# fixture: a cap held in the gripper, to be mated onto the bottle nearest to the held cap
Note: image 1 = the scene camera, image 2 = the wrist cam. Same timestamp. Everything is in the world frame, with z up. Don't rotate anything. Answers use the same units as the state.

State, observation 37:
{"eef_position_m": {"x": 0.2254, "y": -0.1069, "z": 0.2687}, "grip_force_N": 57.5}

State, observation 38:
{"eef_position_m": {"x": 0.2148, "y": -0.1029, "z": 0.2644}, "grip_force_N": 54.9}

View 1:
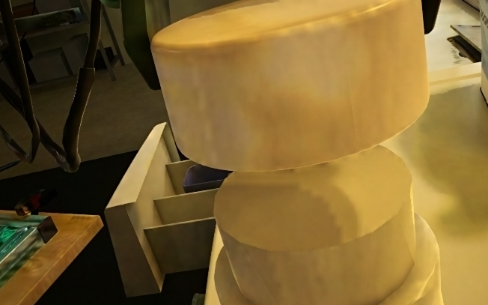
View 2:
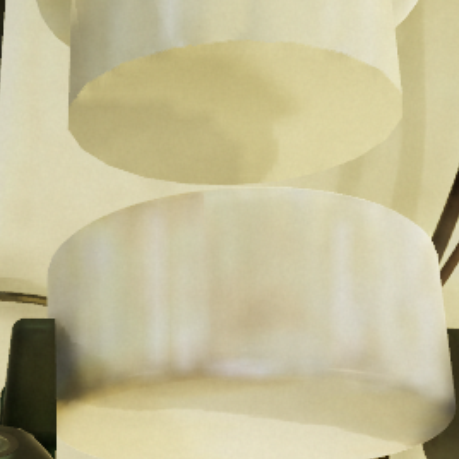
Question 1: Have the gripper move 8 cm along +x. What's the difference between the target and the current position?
{"x": 0.0800, "y": 0.0000, "z": 0.0000}
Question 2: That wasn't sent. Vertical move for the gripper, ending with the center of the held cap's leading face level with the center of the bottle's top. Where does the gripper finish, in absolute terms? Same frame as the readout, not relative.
{"x": 0.2148, "y": -0.1029, "z": 0.2406}
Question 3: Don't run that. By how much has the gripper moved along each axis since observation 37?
{"x": -0.0106, "y": 0.0040, "z": -0.0043}
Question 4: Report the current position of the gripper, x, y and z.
{"x": 0.2148, "y": -0.1029, "z": 0.2644}
